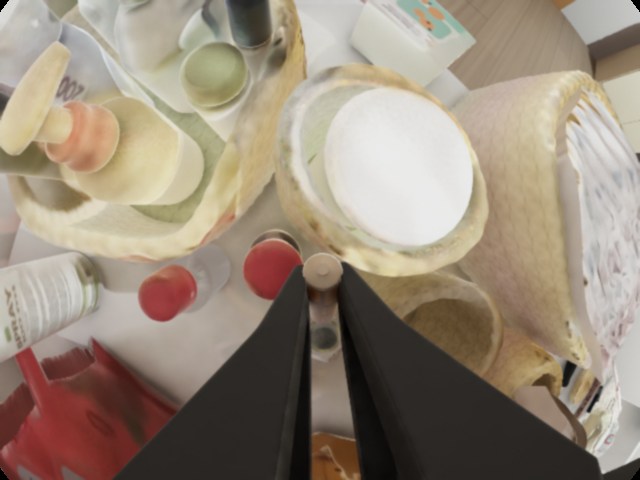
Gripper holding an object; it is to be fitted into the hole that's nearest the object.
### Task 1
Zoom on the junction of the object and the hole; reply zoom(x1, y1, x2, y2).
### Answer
zoom(260, 290, 360, 390)
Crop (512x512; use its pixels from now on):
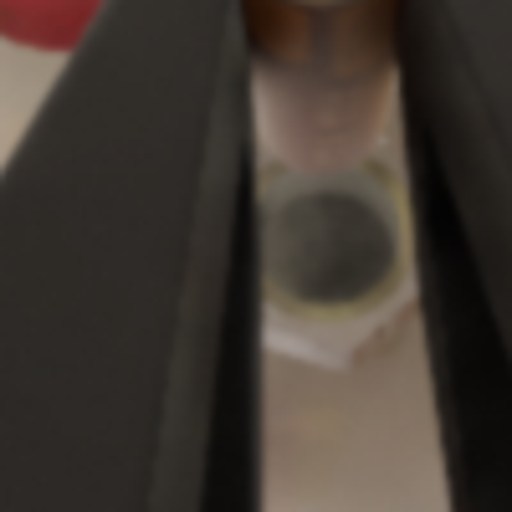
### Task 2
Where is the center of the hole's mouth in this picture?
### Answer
(326, 232)
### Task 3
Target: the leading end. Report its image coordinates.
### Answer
(322, 114)
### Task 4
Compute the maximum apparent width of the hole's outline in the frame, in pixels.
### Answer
151 px
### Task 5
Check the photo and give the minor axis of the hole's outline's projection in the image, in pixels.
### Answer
143 px
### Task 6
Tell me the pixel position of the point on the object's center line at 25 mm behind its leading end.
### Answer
(321, 16)
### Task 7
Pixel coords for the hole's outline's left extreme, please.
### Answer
(250, 232)
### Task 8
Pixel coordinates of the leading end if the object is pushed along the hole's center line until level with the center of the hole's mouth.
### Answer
(323, 201)
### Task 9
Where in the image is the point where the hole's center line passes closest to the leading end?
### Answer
(325, 153)
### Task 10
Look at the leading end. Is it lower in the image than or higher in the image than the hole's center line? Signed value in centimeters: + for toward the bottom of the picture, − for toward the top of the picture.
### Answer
-0.32
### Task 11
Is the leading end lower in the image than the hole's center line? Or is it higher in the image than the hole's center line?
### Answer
higher
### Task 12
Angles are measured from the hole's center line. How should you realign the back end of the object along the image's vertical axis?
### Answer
Tilt it up
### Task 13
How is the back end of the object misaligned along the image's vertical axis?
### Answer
Tilted down
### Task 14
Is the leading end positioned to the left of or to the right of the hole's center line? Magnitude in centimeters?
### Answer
left, 0.03 cm
